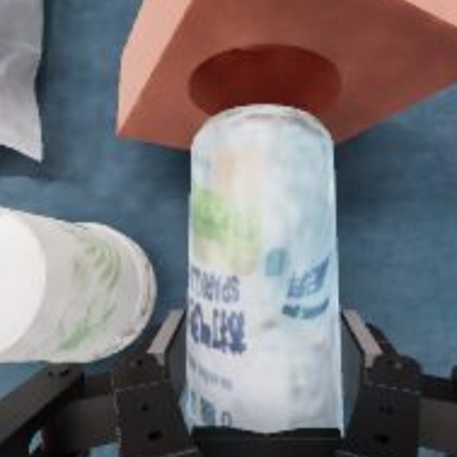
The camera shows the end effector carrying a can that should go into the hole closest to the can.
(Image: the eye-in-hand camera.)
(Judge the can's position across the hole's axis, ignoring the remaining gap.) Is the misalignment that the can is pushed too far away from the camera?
Yes
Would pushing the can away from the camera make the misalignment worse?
Yes
